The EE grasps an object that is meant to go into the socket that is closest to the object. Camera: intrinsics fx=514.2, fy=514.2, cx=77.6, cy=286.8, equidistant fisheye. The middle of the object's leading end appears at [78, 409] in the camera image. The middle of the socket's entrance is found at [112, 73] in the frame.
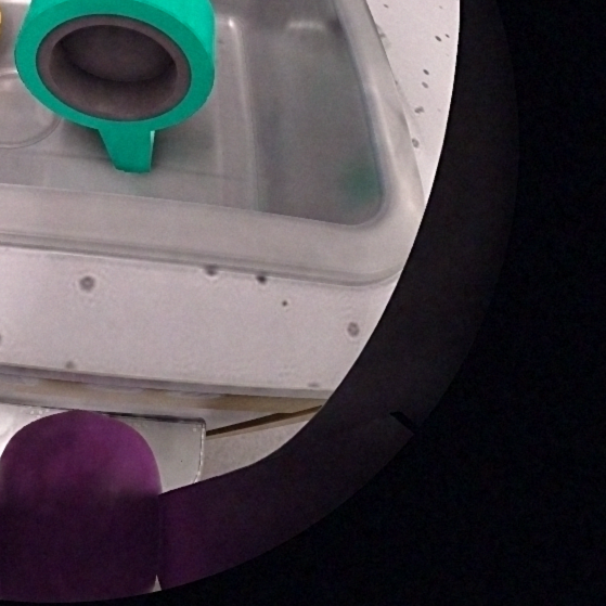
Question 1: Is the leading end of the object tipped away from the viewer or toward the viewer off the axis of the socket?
Away
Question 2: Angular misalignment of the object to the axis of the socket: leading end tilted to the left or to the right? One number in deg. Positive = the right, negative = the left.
-9
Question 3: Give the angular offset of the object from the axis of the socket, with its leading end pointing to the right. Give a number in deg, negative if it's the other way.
-9
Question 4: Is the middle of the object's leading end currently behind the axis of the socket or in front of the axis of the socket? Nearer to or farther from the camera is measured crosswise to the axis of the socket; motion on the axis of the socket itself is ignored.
Behind
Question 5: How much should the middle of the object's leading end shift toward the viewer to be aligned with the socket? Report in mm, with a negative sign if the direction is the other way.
1.7
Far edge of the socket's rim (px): [106, 112]
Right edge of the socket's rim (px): [176, 85]
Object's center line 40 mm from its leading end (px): [76, 583]
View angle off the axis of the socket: 47 degrees
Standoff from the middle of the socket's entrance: 97.4 mm
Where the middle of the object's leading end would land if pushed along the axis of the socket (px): [133, 80]
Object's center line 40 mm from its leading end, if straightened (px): [47, 578]
